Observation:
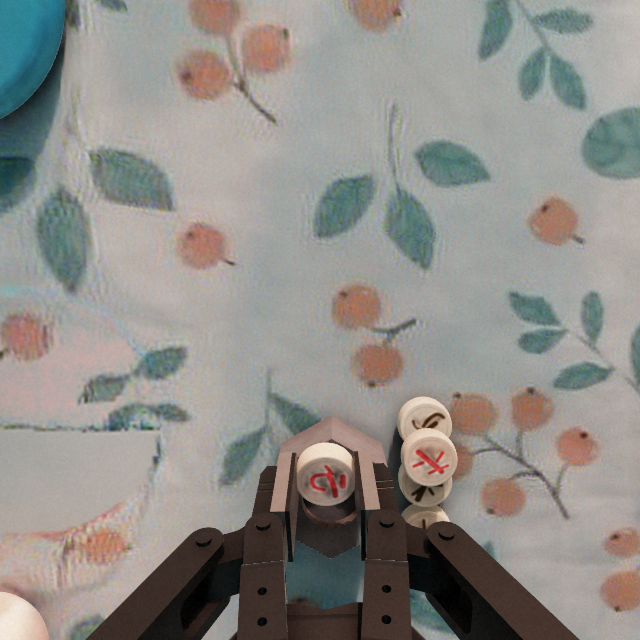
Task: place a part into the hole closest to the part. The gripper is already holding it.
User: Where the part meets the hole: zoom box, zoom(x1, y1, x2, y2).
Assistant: zoom(220, 370, 440, 590)
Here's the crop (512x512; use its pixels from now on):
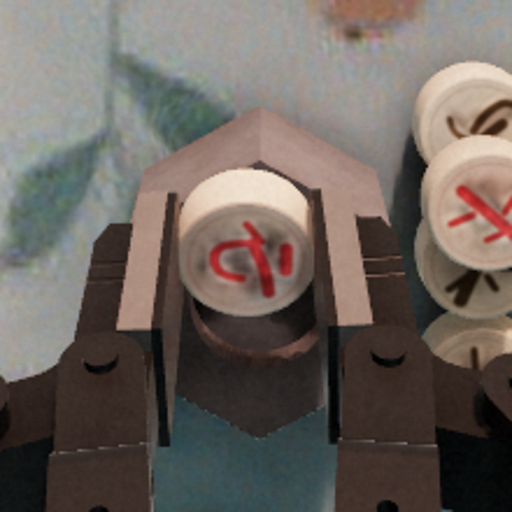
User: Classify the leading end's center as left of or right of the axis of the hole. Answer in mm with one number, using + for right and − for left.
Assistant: -2.6
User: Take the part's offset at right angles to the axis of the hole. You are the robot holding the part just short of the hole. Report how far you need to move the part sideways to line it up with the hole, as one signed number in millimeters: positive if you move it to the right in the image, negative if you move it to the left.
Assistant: +2.6 mm
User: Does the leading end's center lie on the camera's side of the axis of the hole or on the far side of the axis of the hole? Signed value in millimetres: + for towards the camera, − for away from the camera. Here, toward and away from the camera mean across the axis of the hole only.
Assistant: 17.3
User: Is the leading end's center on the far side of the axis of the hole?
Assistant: No
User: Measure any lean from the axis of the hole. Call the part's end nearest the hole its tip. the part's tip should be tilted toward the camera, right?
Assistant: no
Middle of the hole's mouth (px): [259, 302]
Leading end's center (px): [246, 225]
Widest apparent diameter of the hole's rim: 140 px
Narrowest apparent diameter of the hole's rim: 131 px
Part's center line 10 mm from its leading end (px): [246, 260]
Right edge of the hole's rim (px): [329, 303]
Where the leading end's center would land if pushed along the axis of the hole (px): [246, 213]
